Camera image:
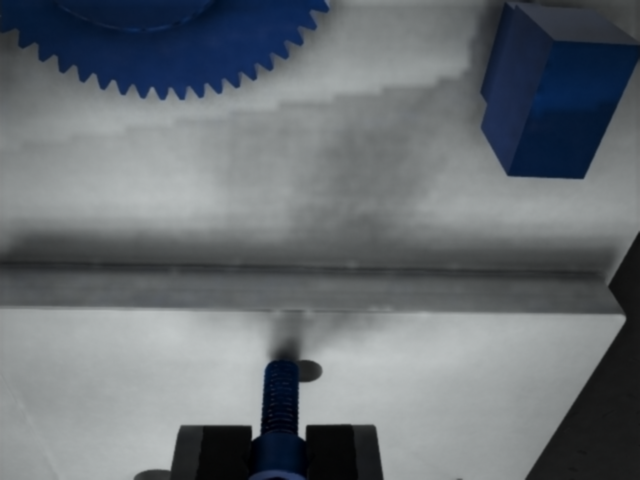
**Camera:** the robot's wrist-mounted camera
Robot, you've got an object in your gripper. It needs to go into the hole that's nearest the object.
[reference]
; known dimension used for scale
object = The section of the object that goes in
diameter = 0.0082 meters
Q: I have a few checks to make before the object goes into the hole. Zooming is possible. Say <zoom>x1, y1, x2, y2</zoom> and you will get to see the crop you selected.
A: <zoom>200, 280, 400, 480</zoom>
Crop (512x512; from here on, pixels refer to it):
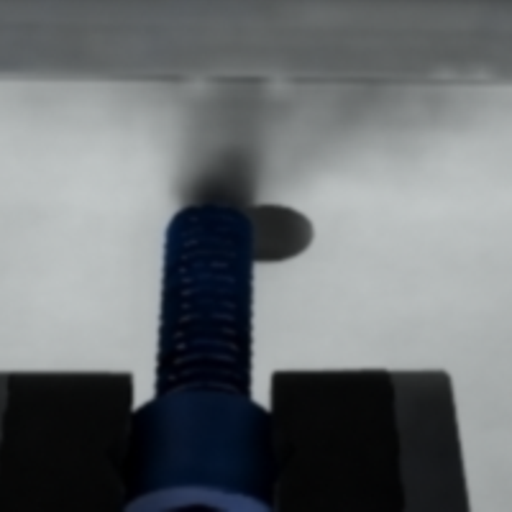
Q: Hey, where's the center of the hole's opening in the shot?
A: (267, 234)
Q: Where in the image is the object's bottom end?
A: (209, 227)
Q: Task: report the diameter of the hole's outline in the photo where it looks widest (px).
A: 91 px
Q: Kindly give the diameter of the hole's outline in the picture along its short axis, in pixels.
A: 56 px
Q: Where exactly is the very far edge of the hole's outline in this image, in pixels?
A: (266, 262)
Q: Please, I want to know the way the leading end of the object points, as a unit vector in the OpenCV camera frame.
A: [-0.02, -0.63, 0.77]
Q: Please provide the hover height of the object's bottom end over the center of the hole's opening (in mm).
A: 2.4 mm
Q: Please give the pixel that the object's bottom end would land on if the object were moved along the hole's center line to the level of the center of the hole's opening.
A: (210, 206)
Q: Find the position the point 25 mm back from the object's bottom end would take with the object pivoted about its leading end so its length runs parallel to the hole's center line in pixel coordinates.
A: (202, 486)
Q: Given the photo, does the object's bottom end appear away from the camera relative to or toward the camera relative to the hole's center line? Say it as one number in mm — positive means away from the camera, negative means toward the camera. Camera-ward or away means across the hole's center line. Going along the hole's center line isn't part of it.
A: -4.5
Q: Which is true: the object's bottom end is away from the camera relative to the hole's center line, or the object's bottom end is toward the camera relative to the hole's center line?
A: Toward
